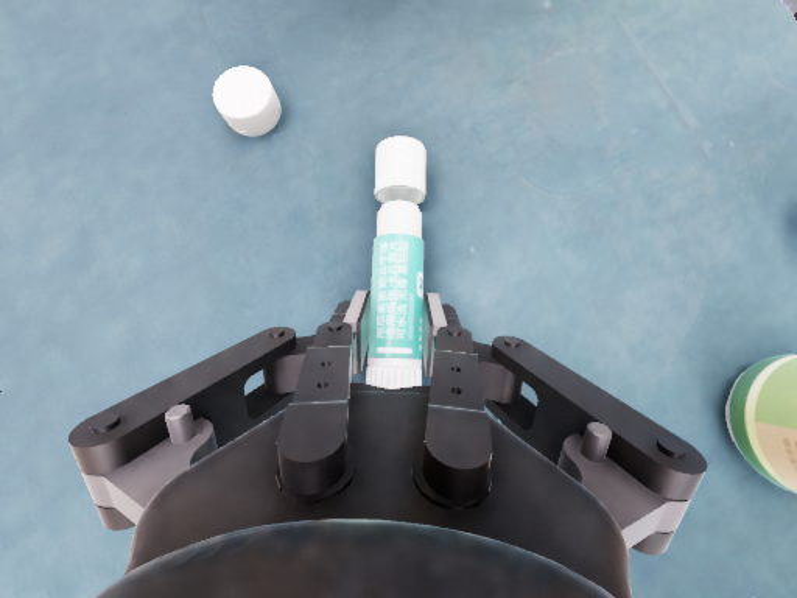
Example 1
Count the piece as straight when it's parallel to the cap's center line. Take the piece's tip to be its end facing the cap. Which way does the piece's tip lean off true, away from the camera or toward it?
Away

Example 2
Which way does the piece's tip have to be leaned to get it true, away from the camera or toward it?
Toward

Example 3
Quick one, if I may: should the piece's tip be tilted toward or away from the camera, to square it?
Toward

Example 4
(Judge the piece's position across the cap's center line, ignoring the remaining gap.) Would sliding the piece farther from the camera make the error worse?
No
